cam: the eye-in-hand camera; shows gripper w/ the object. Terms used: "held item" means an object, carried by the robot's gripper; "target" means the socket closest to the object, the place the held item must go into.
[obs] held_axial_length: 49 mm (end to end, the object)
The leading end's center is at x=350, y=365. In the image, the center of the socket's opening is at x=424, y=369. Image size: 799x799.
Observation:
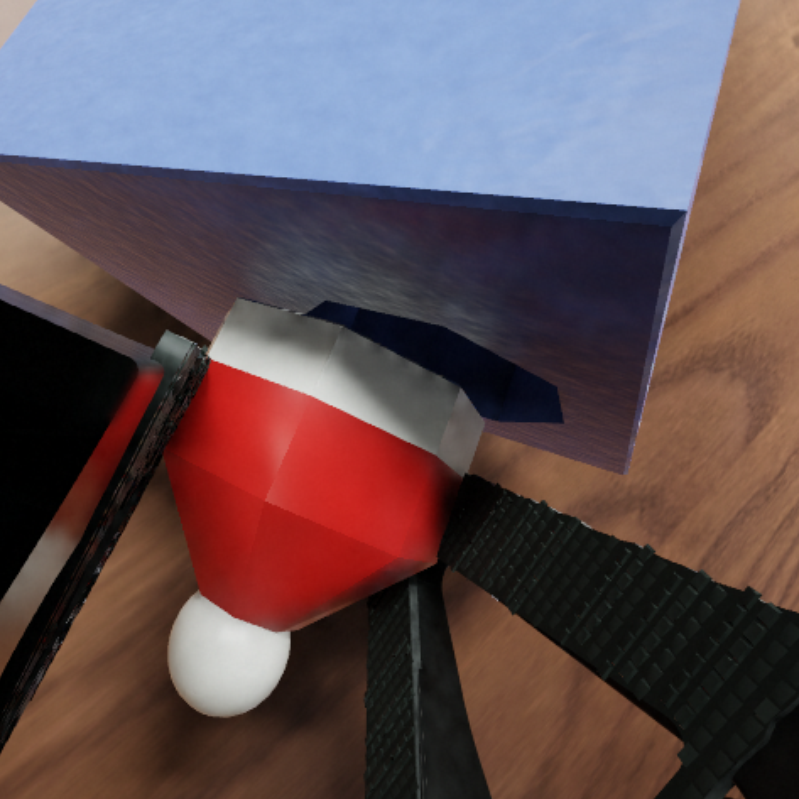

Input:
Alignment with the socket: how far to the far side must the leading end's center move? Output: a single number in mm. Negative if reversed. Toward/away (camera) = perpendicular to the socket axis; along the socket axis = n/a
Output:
2.6

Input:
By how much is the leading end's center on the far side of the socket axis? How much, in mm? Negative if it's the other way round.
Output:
-2.6

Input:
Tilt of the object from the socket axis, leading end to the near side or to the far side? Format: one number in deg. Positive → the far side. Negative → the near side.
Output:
-1
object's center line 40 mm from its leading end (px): x=233, y=635
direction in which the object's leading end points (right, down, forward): [0.39, -0.88, 0.26]
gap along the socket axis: 4.4 mm
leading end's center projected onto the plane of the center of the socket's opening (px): x=361, y=340
